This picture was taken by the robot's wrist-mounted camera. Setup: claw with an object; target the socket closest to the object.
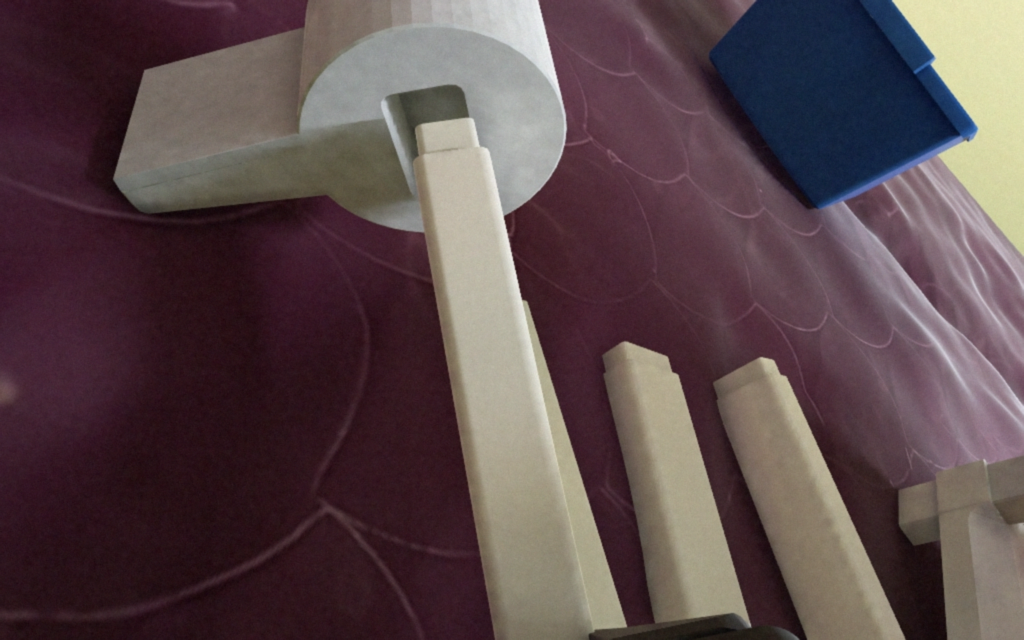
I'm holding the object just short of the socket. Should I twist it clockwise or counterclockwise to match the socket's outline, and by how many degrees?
Counterclockwise, 7 degrees.
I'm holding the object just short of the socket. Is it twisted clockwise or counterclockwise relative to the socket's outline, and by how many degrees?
Clockwise, 7 degrees.
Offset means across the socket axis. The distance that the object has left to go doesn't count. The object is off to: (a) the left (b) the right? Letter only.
b
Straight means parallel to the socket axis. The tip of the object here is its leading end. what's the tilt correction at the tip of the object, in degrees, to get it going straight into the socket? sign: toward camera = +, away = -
-13°
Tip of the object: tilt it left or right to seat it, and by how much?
Right by 5°
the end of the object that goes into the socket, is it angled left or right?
left
